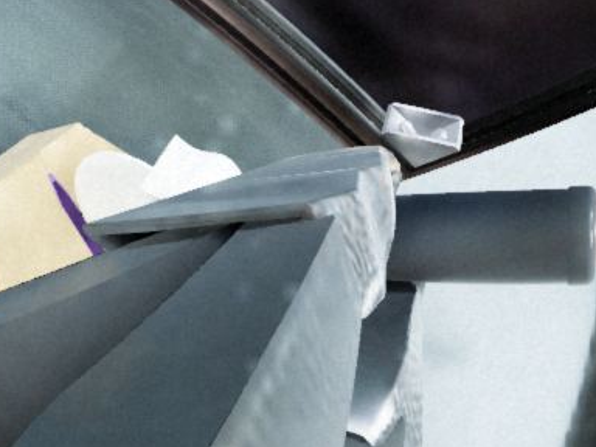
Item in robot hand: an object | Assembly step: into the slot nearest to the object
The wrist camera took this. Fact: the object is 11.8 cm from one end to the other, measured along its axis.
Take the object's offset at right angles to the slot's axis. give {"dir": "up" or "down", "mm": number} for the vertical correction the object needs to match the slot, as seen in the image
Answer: {"dir": "down", "mm": 3}
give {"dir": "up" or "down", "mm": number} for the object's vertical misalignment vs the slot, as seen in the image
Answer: {"dir": "up", "mm": 3}
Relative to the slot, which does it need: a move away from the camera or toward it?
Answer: away
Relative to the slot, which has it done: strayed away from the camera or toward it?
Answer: toward
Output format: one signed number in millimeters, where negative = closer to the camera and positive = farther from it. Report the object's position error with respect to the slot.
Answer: -4
